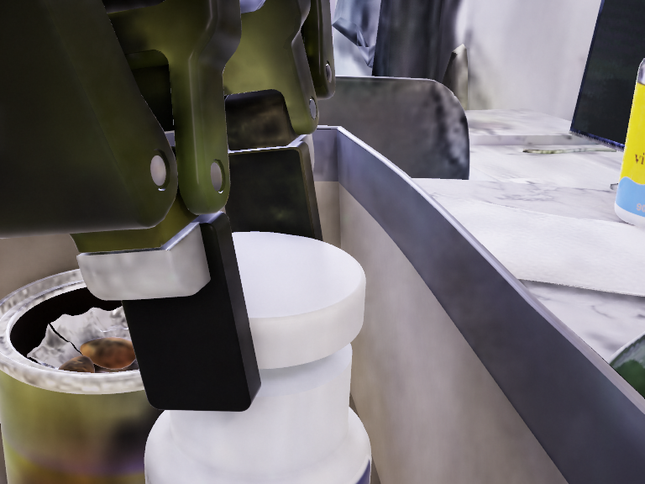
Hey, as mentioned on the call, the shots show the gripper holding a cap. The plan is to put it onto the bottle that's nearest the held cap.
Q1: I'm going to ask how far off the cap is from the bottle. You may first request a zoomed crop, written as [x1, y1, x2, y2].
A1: [70, 120, 430, 480]
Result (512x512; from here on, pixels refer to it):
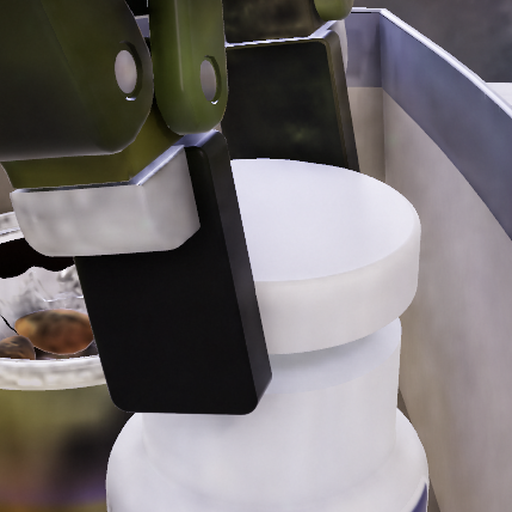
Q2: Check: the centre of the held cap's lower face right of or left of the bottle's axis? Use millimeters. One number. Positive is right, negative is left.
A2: -1
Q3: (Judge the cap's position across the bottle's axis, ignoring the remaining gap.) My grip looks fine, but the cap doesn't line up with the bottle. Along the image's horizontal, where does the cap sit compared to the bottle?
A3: To the left of it.
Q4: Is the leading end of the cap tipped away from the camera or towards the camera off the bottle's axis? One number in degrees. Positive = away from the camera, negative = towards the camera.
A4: 1
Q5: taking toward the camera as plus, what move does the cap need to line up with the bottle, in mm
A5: +1 mm
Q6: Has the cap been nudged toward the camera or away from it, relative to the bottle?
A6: Away from it
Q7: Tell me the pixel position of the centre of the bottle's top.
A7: [271, 320]
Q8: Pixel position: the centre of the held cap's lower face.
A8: [266, 274]
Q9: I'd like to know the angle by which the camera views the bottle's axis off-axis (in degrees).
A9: 61
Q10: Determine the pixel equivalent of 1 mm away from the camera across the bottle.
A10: 3.1
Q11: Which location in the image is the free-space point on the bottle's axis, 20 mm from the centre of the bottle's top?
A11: [272, 202]
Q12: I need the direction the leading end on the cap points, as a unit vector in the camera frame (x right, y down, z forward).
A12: [-0.04, 0.93, 0.37]
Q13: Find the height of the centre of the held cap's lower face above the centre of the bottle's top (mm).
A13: 7
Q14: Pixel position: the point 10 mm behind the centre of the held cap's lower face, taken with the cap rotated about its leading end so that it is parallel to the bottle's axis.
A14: [267, 215]
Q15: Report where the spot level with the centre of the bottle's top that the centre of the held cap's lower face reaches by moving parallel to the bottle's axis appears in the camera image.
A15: [266, 316]
